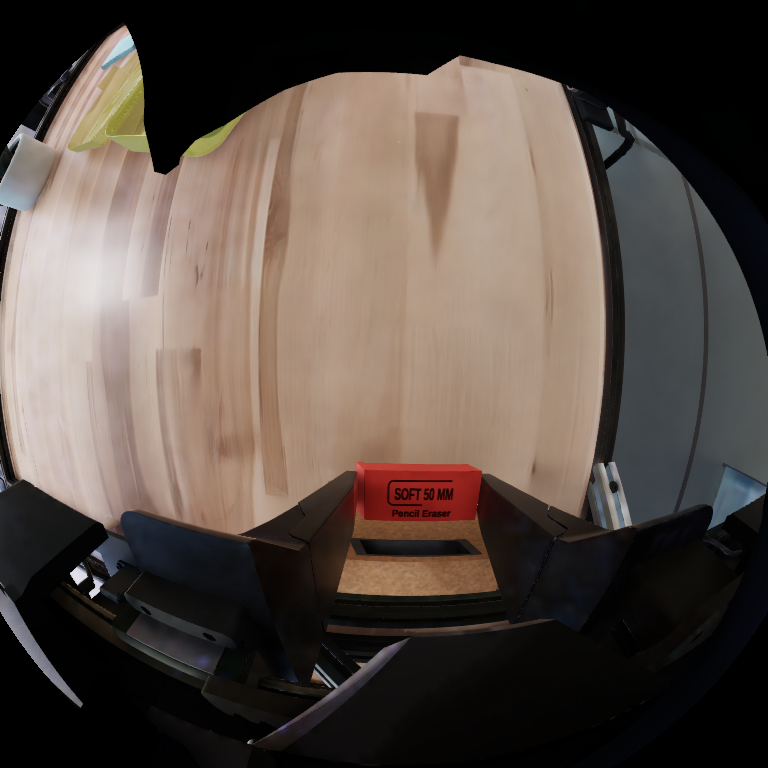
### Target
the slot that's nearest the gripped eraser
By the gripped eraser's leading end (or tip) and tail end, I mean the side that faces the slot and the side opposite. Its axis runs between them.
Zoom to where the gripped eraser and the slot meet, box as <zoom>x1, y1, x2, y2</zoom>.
<zoom>270, 420, 530, 680</zoom>
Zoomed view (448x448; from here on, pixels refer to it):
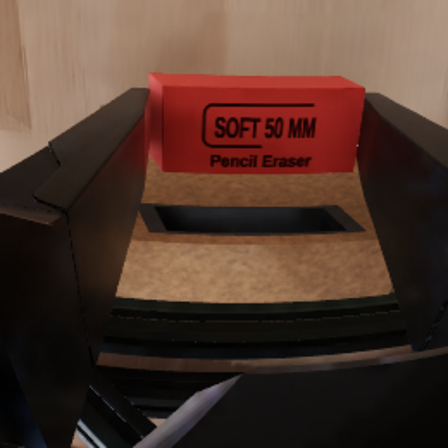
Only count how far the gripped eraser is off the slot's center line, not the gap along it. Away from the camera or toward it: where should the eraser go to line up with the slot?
Away from it
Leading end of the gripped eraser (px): (250, 166)
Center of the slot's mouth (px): (248, 220)
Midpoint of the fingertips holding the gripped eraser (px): (252, 117)
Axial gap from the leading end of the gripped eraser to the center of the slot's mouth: 21.1 mm
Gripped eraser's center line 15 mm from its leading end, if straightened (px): (254, 104)
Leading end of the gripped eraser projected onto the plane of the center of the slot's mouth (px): (243, 241)
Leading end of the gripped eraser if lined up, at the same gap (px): (255, 148)
